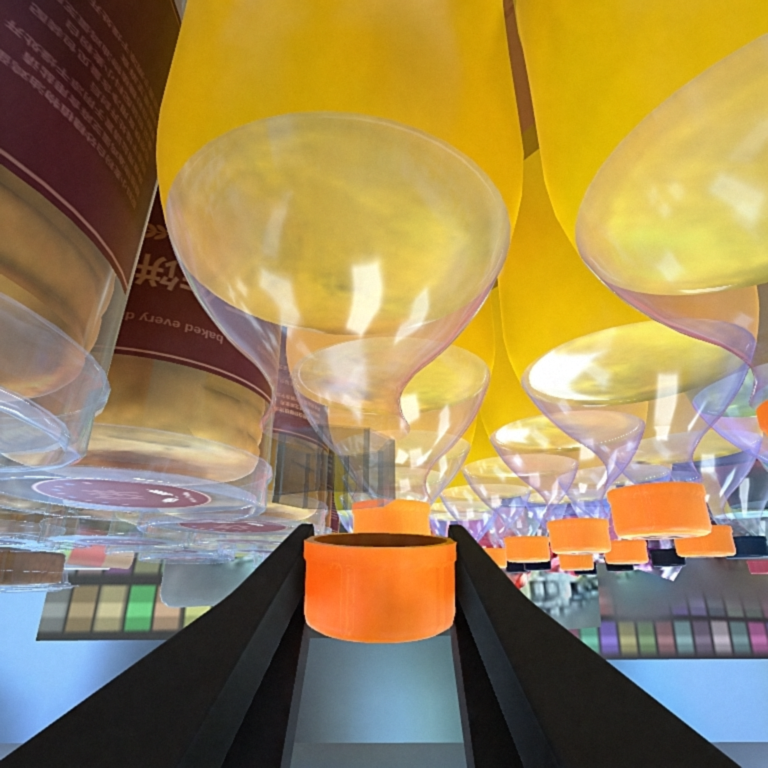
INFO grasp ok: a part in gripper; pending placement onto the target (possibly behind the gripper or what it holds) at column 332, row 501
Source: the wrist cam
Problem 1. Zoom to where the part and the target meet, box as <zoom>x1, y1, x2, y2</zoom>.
<zoom>200, 390, 540, 730</zoom>
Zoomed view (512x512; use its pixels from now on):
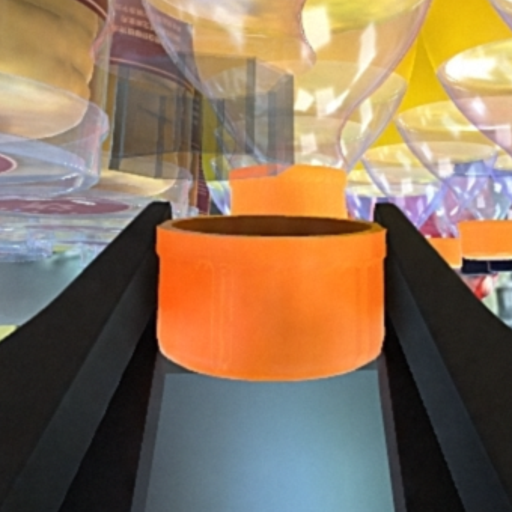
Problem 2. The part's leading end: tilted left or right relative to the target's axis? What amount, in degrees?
0.0 degrees
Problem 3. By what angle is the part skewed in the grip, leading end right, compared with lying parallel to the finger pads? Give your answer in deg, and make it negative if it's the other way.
0.4
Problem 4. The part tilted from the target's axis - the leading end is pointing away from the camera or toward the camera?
Toward
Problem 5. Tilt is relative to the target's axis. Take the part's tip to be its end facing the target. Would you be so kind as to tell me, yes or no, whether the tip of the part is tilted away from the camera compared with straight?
No
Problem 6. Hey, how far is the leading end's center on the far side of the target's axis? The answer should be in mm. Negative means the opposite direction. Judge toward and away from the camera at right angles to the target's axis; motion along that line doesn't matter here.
2.6
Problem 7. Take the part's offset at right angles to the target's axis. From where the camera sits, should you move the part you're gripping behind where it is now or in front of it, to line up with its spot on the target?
In front
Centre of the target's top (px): (199, 167)
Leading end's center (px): (271, 224)
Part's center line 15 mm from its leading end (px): (270, 341)
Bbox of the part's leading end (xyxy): [156, 214, 387, 238]
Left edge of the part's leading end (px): (156, 224)
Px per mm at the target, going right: 7.3
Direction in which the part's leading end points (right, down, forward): [0.01, -0.98, 0.21]
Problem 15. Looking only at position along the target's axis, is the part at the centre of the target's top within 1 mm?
No
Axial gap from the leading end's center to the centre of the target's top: 7.3 mm
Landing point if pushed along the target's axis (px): (272, 171)
